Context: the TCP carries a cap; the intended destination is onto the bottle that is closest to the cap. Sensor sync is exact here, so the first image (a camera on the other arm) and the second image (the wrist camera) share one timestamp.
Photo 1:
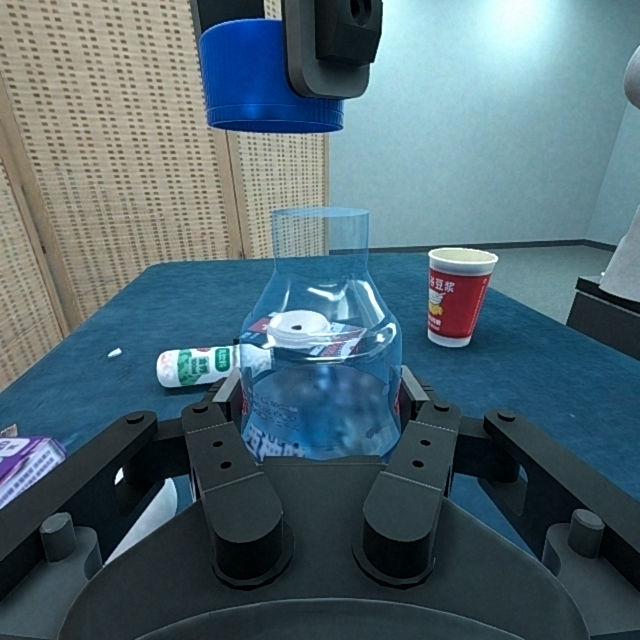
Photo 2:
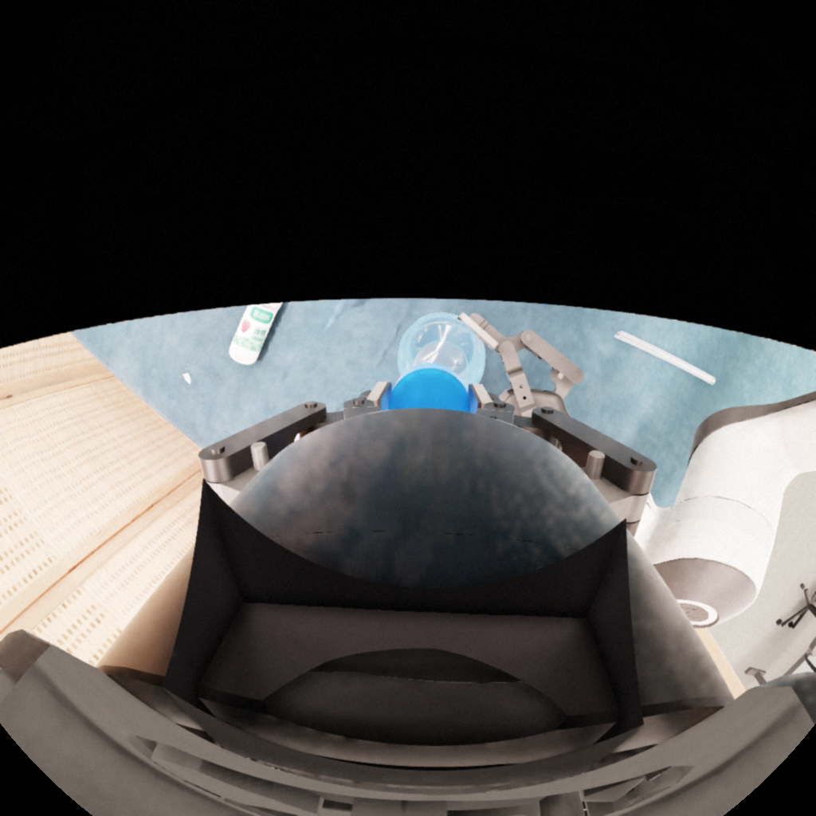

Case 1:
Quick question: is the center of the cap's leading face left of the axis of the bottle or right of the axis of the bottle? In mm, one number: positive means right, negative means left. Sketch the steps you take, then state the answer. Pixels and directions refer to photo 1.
Leading end at [277, 128], bottle at [320, 210]
Gap along the axis ≈ 24.6 mm
Pushed straight on, it lands at [281, 212]
Its miss has a component of 39.0 px left
Scale that way ≈ 2.93 px/mm
Offset = 39.0 / 2.93 = 13.3 mm
=> -13.3

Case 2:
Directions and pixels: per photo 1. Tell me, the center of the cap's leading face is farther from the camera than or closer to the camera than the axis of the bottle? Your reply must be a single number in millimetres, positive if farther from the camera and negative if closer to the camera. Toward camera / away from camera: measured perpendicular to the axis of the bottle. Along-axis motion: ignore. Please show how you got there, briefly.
Leading end at [277, 128], bottle at [320, 210]
Gap along the axis ≈ 24.6 mm
Pushed straight on, it lands at [281, 212]
Its miss has a component of 1.0 px closer to the camera
Scale that way ≈ 0.32 px/mm
Offset = 1.0 / 0.32 = 3.1 mm
=> -3.1

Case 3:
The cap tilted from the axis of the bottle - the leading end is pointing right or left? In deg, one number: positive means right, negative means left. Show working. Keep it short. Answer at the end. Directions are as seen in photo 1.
Leading end at [277, 128]
20 mm back along its center line: [274, 46]
If it were straight, that would be at [272, 46]
The difference has a component of 1.3 px right
At about 3.58 px/mm, that's 1.3 / 3.58 = 0.4 mm
Its rear end leans asin(0.4 / 20) = 1° that way, so its leading end points left
=> -1

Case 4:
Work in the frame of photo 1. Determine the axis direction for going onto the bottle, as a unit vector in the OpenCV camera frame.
[0.01, 0.91, 0.41]

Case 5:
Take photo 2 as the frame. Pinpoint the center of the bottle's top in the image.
[440, 370]

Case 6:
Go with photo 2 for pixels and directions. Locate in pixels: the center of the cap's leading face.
[429, 400]

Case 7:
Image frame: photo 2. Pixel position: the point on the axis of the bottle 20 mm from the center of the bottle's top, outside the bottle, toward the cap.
[440, 376]

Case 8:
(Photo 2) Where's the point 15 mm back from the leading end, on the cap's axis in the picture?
[429, 407]

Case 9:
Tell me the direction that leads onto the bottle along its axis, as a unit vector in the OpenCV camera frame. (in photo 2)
[0.09, -0.25, 0.96]

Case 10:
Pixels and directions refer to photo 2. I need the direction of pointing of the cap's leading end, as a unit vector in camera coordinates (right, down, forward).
[0.07, -0.25, 0.97]

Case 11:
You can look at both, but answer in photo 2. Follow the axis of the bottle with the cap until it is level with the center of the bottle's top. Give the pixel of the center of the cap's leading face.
[431, 390]
